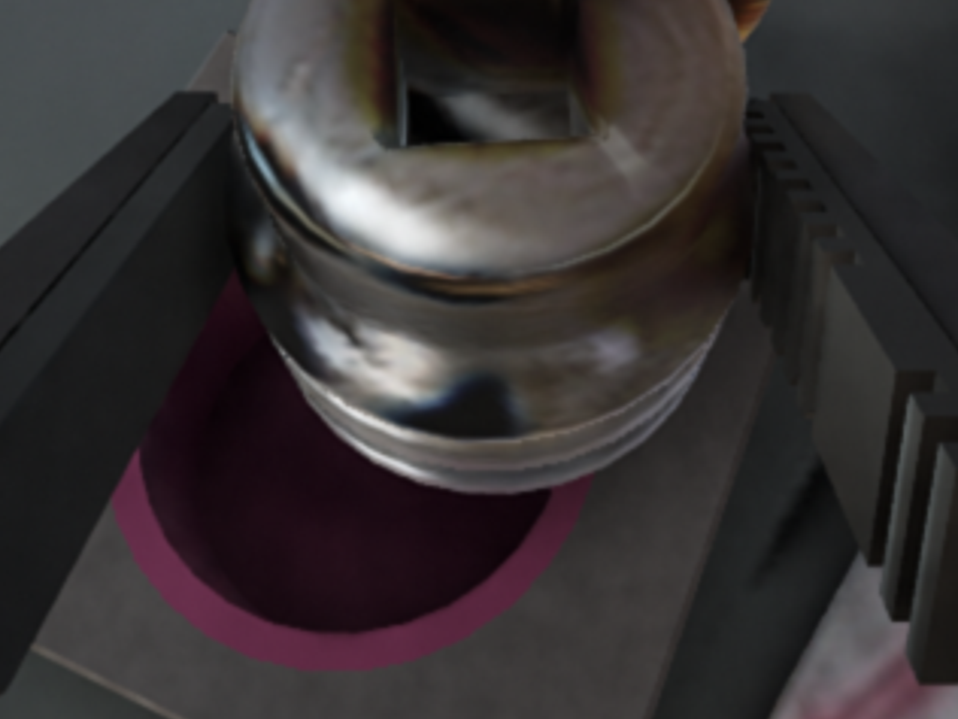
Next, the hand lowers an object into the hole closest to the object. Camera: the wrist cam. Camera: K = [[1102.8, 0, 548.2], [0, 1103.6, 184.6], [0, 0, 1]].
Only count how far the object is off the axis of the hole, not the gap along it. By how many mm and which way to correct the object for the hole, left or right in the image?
17 mm left
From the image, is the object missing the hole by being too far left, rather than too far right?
No
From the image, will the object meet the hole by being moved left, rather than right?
Yes
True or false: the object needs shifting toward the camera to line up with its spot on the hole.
True
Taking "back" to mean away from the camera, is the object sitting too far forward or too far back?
too far back
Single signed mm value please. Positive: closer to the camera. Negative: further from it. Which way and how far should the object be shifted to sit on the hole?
5
